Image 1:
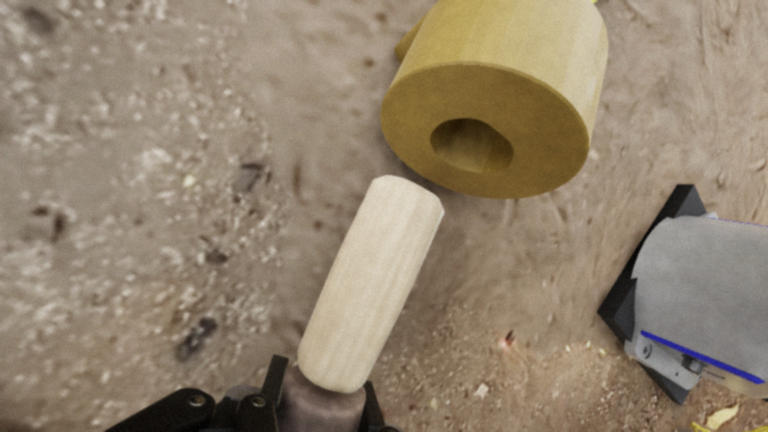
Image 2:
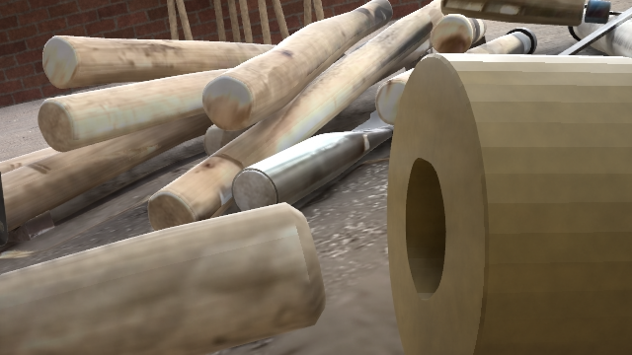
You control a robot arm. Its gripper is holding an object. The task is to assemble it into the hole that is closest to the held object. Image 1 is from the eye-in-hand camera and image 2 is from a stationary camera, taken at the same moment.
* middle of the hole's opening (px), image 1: [469, 148]
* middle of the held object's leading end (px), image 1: [409, 187]
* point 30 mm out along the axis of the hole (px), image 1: [450, 201]
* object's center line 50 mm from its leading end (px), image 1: [370, 285]
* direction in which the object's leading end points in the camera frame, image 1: [0.37, -0.93, 0.07]
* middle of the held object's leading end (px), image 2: [314, 258]
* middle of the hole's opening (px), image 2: [423, 227]
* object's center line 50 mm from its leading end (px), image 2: [148, 302]
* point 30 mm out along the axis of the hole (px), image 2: [315, 228]
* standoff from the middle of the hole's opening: 28.4 mm
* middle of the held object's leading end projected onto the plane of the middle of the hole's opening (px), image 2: [407, 256]
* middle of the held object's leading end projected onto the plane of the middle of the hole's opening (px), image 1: [429, 140]
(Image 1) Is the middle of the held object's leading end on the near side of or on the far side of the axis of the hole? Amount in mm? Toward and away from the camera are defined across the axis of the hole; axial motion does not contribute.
far side, 4.3 mm
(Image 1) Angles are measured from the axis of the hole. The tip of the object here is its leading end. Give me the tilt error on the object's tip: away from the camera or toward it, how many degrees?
Toward the camera, 14°
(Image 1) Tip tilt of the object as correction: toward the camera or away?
As correction, the tip should be tilted 14° away from the camera.
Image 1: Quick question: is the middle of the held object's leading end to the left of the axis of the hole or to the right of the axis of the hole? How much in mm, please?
left, 20.2 mm
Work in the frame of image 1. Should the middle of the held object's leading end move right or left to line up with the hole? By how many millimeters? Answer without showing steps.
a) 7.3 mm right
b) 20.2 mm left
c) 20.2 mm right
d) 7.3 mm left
c
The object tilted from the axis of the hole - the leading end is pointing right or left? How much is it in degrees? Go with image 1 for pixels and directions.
0°
